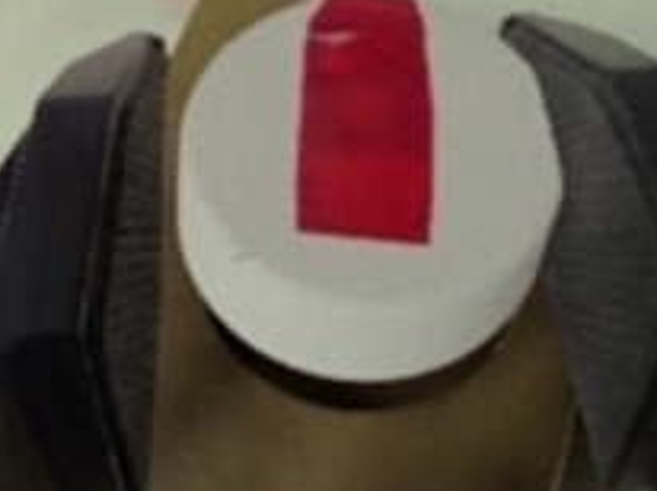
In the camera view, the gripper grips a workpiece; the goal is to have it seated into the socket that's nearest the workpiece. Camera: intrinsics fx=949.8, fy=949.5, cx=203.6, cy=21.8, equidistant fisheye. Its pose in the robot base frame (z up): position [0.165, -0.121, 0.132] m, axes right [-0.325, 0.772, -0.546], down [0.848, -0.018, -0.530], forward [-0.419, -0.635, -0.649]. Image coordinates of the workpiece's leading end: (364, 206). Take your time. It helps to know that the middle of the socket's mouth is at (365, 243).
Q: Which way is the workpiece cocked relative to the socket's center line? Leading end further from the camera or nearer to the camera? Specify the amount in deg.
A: 7° nearer

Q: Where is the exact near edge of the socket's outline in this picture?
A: (336, 409)

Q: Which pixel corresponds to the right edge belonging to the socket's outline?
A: (533, 266)

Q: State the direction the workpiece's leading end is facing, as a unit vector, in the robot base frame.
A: [0.23, -0.45, -0.87]

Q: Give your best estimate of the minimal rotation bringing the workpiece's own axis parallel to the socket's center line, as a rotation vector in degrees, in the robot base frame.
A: [0, 6, -3]

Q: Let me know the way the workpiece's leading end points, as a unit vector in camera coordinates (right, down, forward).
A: [0.06, 0.66, 0.75]

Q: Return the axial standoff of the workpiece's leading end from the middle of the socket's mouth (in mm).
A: 12.4

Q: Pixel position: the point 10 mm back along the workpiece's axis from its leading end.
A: (372, 156)

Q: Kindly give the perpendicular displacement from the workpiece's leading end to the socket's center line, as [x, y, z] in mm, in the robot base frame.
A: [-0.7, 0.6, -0.4]

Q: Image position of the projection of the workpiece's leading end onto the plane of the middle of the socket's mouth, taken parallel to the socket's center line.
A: (358, 247)

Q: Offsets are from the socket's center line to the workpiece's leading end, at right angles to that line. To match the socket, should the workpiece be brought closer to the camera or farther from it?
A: Farther

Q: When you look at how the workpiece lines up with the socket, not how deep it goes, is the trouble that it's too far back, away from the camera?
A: No

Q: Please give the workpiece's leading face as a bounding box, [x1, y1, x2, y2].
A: [180, 63, 543, 381]
